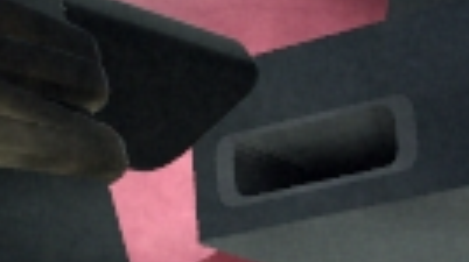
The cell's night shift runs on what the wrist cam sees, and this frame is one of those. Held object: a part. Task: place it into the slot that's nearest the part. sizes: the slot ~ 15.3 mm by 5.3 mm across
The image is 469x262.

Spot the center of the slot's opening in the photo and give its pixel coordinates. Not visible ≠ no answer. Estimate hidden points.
[312, 152]
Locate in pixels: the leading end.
[208, 109]
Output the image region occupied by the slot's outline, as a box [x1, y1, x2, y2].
[231, 102, 399, 199]
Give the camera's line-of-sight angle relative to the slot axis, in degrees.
32°
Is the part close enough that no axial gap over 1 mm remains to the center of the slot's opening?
No
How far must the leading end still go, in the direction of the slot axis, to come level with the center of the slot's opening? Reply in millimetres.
15.4 mm
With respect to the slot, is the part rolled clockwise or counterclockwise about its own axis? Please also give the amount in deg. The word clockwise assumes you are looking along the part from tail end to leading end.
Counterclockwise, 29°
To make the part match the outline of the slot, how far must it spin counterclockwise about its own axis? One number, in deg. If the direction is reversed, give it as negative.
-29
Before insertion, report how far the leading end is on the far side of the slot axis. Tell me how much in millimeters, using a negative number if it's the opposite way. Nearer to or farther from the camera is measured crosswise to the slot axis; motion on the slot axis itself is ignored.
0.5
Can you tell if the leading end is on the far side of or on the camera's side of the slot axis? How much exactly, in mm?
Far side, 0.5 mm
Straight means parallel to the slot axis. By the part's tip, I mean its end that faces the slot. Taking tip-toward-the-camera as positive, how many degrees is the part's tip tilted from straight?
-5 degrees
